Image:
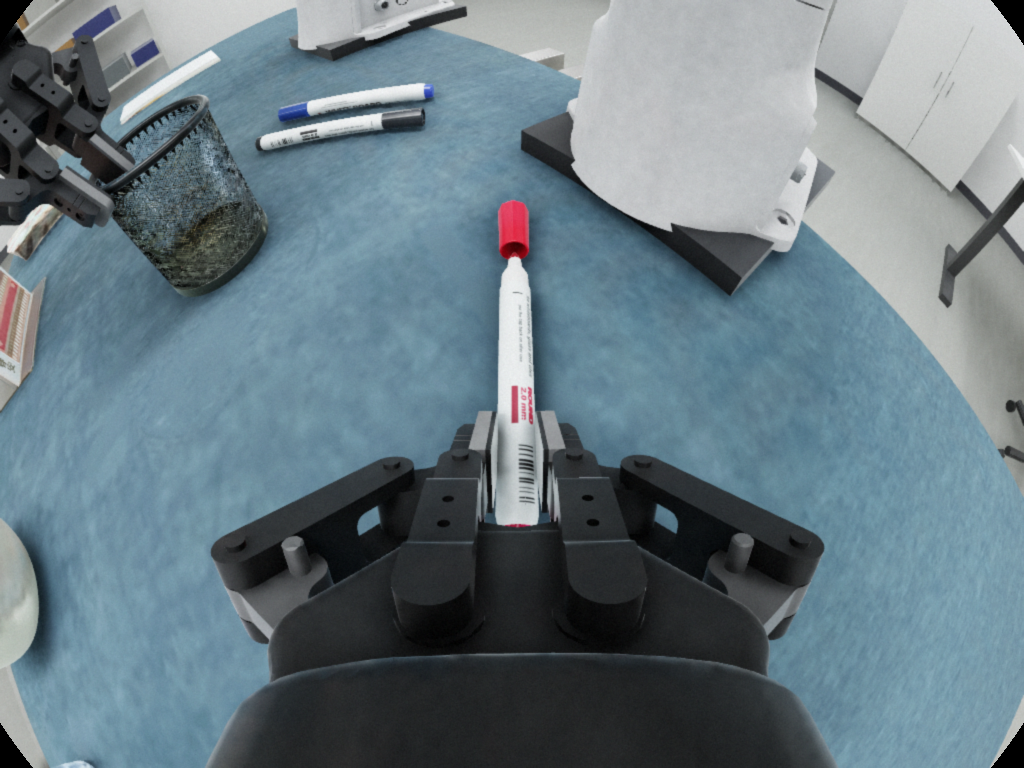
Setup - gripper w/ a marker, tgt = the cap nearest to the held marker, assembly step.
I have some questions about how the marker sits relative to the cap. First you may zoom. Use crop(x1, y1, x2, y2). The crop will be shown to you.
crop(450, 210, 550, 310)
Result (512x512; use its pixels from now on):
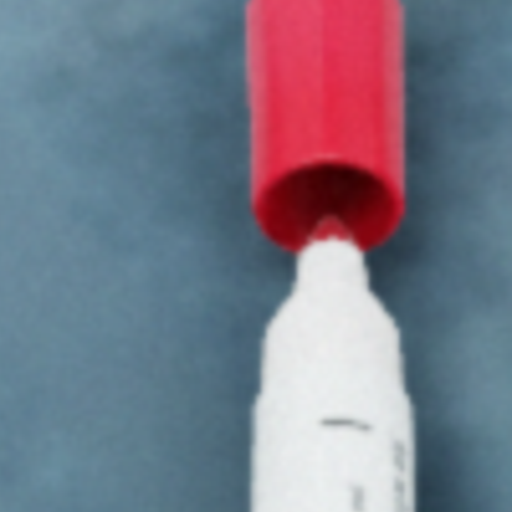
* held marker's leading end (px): x=330, y=222
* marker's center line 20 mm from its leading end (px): x=332, y=364
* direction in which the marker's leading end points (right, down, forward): [0.00, -0.87, 0.49]
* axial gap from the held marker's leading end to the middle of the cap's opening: 2 mm
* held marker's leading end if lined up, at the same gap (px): x=329, y=222
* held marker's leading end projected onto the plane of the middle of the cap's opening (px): x=330, y=209

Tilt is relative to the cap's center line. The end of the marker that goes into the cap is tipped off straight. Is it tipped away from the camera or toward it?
away

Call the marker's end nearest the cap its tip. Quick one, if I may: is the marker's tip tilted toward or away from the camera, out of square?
Away
